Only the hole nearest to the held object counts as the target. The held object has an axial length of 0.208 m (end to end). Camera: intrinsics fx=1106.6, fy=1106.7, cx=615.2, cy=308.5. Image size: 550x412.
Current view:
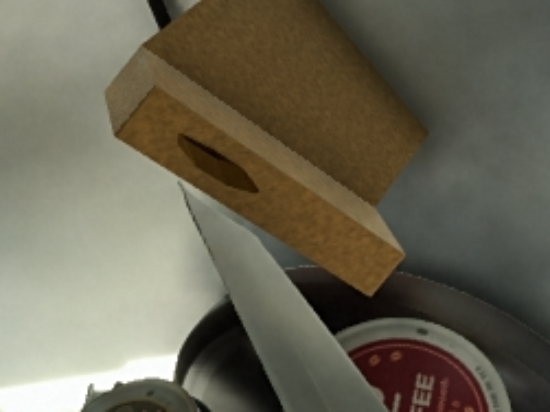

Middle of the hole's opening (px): x=217, y=166
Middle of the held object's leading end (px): x=217, y=212
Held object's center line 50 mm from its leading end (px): x=292, y=347
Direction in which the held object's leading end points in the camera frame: [-0.47, -0.41, 0.78]
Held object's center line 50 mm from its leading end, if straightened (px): x=275, y=368
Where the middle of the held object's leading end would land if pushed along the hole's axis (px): x=196, y=158

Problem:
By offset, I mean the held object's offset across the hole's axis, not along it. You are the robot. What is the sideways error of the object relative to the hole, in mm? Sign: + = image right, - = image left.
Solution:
-2.8 mm

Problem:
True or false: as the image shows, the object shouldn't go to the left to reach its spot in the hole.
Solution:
True

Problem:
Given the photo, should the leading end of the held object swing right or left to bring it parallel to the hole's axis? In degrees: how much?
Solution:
Right, 3°

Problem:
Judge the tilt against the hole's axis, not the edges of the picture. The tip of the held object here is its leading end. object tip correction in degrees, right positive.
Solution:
3

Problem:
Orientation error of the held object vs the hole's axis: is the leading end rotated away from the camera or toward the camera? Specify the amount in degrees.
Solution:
Away, 2°

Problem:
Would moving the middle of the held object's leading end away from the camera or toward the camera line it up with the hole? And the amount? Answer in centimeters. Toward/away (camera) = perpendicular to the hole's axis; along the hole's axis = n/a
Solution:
Away, 0.25 cm

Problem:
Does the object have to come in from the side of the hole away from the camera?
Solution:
No
